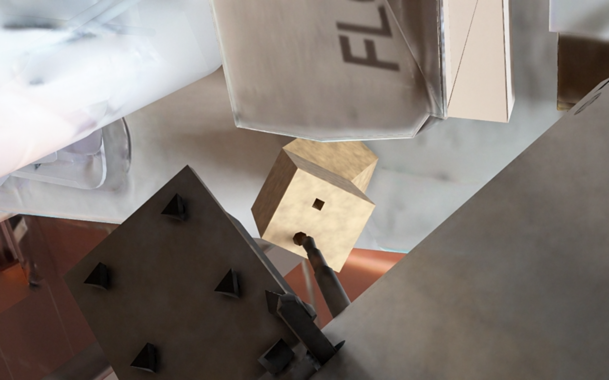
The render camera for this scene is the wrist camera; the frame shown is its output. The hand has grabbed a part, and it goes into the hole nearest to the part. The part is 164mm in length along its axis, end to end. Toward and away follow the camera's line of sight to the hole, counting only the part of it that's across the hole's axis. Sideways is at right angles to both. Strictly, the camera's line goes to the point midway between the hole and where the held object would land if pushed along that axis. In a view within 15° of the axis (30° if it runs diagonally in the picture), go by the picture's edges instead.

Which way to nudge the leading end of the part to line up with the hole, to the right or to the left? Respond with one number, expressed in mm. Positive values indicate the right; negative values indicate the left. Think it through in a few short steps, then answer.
Leading end at (307, 241), hole at (300, 238)
Gap along the axis ≈ 4.2 mm
Pushed straight in, it lands at (306, 239)
Its miss has a component of 5.2 px to the right
Scale that way ≈ 1.97 px/mm
Offset = 5.2 / 1.97 = 2.6 mm
Final answer: -2.6
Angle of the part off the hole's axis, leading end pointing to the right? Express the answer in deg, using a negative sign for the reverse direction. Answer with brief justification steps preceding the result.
Leading end at (307, 241)
50 mm back along its center line: (325, 277)
If it were straight, that would be at (328, 279)
The difference has a component of 1.9 px to the left
At about 2.34 px/mm, that's 1.9 / 2.34 = 0.8 mm
Its back end leans asin(0.8 / 50) = 1° that way, so its leading end points to the right
Final answer: 1
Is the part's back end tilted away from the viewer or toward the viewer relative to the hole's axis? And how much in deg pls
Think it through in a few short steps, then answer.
Leading end at (307, 241)
50 mm back along its center line: (325, 277)
If it were straight, that would be at (328, 279)
The difference has a component of 3.3 px toward the viewer
At about 2.14 px/mm, that's 3.3 / 2.14 = 1.5 mm
Its back end leans asin(1.5 / 50) = 2° that way, so its leading end points away from the viewer
Final answer: 2 deg toward
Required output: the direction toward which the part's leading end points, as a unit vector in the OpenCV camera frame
[-0.15, -0.23, 0.96]
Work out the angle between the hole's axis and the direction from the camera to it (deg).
21
